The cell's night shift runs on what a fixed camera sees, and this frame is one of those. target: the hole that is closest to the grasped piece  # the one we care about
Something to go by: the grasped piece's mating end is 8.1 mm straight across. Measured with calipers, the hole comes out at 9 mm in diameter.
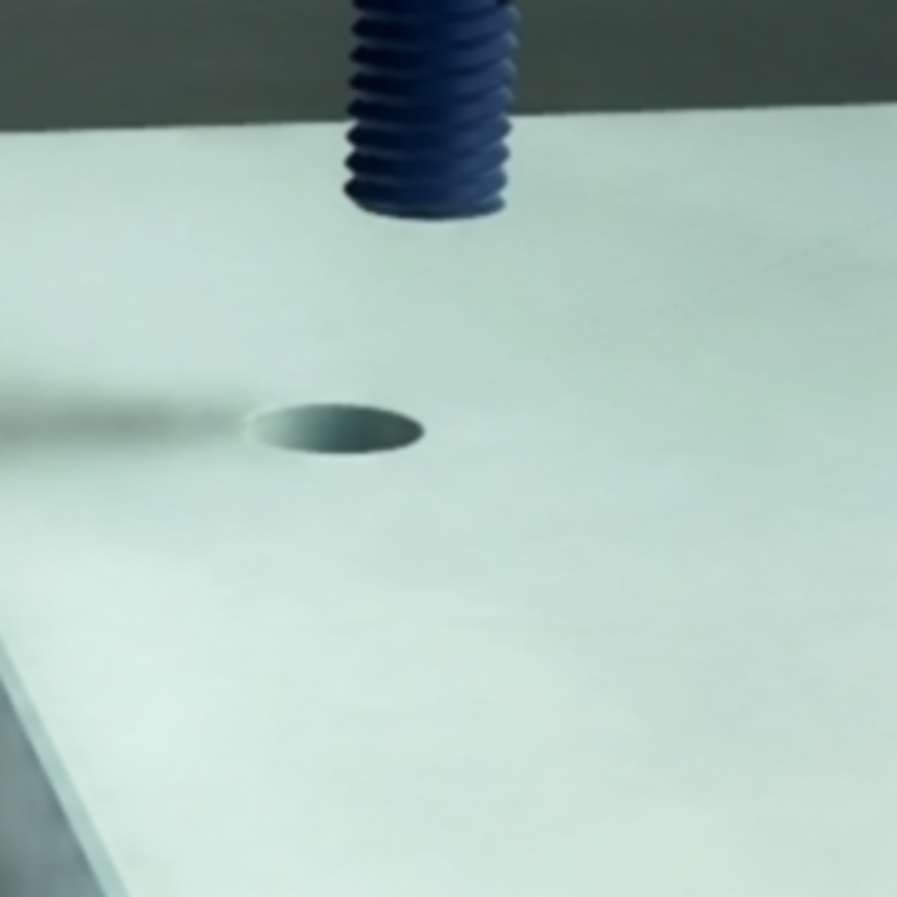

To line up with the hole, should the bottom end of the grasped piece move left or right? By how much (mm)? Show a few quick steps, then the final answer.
Leading end at (423, 202), hole at (332, 426)
Gap along the axis ≈ 11.5 mm
Pushed straight in, it lands at (408, 427)
Its miss has a component of 76.0 px right
Scale that way ≈ 19.65 px/mm
Offset = 76.0 / 19.65 = 3.9 mm
=> 3.9 mm left
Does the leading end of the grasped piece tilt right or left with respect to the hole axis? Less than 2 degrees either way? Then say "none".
none
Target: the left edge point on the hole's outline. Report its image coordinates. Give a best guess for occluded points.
(244, 423)
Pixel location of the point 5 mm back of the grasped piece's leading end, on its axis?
(430, 100)
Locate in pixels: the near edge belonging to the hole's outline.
(330, 451)
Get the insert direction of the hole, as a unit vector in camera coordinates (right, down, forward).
[0.01, 0.90, 0.45]
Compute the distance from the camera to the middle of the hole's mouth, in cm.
18.3 cm
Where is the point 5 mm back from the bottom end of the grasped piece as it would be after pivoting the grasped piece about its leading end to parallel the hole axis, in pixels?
(430, 100)
